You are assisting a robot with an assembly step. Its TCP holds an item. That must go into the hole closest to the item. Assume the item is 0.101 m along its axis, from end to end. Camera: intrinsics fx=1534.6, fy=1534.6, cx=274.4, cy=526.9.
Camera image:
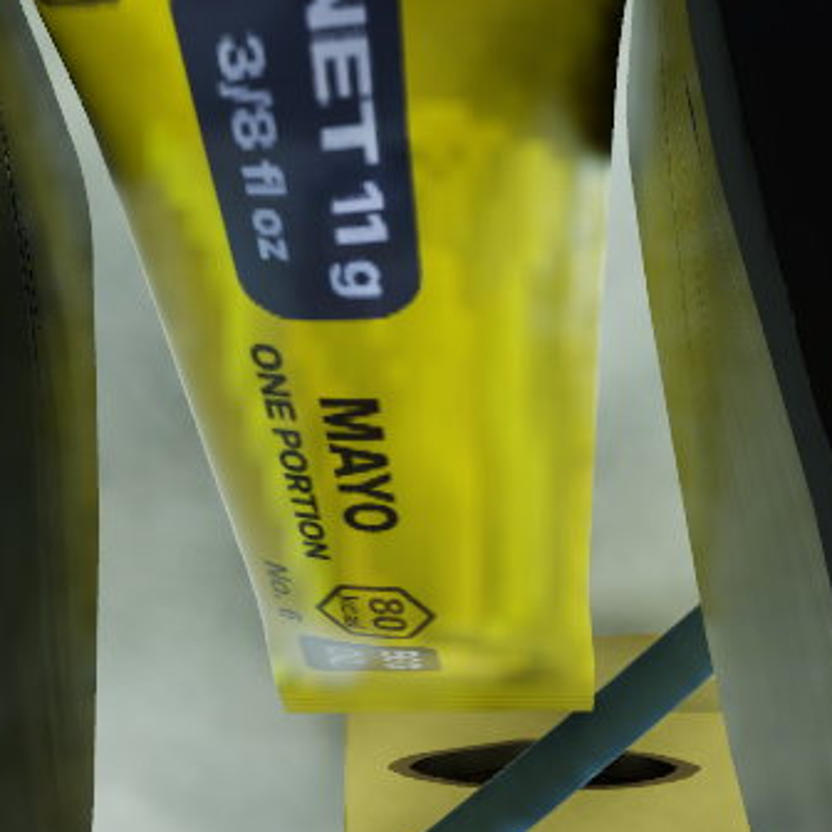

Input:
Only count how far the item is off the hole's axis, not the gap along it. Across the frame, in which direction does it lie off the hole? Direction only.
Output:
left
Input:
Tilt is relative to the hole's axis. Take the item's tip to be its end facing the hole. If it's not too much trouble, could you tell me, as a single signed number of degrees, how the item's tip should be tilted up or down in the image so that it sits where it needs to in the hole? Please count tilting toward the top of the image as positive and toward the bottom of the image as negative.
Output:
+11°
